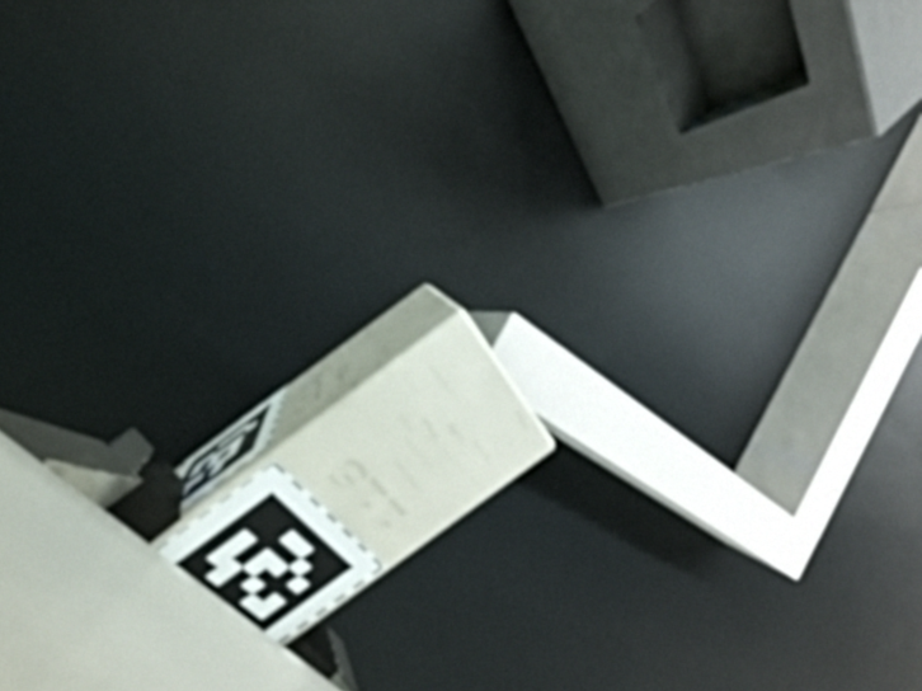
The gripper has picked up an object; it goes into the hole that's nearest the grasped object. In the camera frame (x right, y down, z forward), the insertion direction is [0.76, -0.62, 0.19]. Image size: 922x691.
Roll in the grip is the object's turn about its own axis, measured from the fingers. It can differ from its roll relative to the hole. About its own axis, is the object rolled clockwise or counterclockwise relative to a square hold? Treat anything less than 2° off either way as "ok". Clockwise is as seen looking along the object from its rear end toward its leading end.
ok

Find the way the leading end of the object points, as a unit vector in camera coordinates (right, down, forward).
[0.80, -0.59, -0.02]

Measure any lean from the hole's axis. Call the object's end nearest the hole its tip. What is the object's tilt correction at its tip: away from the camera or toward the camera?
The tip needs 13° away from the camera.

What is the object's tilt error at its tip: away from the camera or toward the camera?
The tip is off by 13° toward the camera.

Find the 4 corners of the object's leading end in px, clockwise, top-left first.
[426, 282], [463, 307], [558, 447], [499, 386]

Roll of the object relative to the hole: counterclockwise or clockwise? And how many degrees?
Clockwise, 2°

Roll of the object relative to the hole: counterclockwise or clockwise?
Clockwise

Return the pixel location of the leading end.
[485, 356]

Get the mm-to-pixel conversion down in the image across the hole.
4.4

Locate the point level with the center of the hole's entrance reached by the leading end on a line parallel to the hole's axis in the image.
[771, 118]

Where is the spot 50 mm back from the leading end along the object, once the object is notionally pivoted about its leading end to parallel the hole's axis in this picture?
[264, 540]

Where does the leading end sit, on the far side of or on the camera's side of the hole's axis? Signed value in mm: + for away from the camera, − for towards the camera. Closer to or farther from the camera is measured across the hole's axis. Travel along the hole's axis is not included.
-1

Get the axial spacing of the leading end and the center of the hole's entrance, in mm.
88 mm
